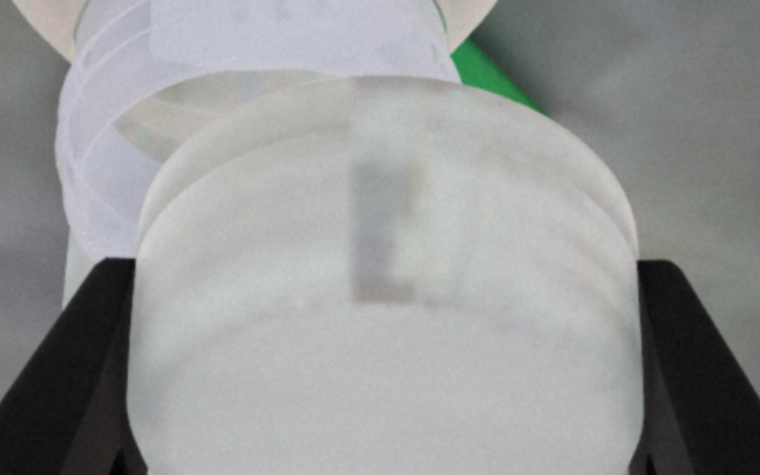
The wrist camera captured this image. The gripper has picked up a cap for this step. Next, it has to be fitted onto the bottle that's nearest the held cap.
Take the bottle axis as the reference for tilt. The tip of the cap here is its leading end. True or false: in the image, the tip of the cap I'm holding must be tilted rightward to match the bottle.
False
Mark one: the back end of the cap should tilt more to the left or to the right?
right
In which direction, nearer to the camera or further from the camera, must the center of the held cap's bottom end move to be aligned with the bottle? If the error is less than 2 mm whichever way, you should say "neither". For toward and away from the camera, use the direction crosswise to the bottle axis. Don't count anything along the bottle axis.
neither
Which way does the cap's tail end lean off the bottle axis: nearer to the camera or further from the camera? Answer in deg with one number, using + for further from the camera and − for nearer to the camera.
-1
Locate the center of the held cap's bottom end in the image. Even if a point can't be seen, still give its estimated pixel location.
[386, 243]
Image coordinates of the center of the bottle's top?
[264, 203]
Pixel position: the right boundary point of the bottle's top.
[466, 192]
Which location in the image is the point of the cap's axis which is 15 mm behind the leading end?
[384, 388]
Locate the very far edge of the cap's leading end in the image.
[389, 393]
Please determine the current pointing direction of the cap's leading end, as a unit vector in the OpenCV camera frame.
[0.04, -0.67, 0.74]
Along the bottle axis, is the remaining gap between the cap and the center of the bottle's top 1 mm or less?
no
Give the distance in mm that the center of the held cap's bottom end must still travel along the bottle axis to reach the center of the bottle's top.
5 mm
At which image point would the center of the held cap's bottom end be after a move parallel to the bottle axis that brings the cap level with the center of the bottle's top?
[382, 199]
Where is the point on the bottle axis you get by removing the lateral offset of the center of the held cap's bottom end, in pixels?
[265, 247]
